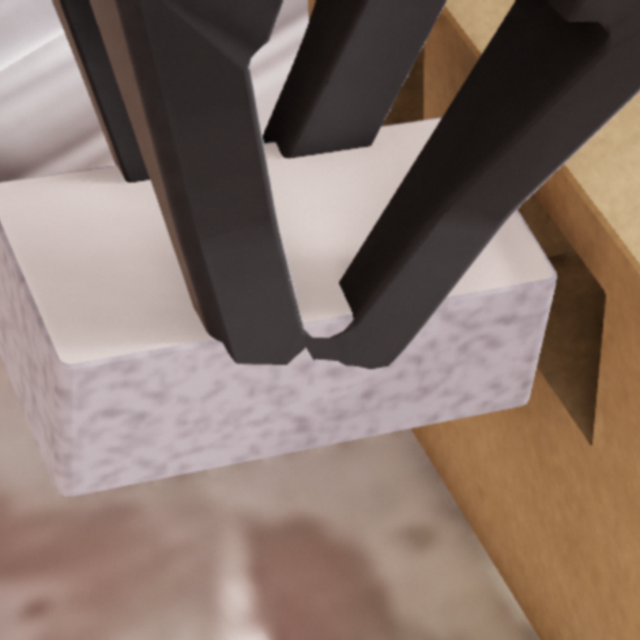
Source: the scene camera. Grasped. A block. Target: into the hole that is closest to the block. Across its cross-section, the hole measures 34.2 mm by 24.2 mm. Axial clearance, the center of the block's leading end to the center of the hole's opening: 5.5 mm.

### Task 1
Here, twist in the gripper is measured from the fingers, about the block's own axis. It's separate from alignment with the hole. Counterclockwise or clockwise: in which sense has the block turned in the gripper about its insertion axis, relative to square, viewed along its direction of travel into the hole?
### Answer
Clockwise

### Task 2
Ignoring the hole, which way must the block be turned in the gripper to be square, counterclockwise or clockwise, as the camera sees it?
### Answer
It must be turned counterclockwise in the gripper.

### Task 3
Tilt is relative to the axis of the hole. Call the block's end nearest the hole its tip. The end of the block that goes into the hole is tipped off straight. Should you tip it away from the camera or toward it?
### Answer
toward

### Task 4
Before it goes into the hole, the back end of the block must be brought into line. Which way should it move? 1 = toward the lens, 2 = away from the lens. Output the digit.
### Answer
2

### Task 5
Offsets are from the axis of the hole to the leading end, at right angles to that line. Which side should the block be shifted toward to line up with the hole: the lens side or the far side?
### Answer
the far side

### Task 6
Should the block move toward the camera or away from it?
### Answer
away

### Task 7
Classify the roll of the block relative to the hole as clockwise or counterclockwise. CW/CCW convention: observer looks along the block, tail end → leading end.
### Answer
Clockwise

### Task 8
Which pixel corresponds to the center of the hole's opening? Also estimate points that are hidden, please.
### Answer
(537, 285)

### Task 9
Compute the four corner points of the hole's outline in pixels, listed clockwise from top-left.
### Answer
(482, 123), (606, 293), (592, 447), (477, 278)

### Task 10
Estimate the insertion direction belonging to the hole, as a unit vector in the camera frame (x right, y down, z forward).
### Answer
[0.91, -0.30, 0.29]

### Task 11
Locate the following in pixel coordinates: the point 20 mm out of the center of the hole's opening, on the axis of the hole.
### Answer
(385, 326)

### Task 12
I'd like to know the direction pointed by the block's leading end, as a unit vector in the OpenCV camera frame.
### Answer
[0.90, -0.23, 0.36]

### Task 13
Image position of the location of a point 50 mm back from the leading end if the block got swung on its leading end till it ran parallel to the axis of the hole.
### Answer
(93, 366)

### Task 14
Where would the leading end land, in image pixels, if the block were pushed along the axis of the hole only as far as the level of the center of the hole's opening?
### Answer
(537, 248)

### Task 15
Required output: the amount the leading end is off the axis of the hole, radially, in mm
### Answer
5.4 mm

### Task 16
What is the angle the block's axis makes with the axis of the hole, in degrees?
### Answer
6°
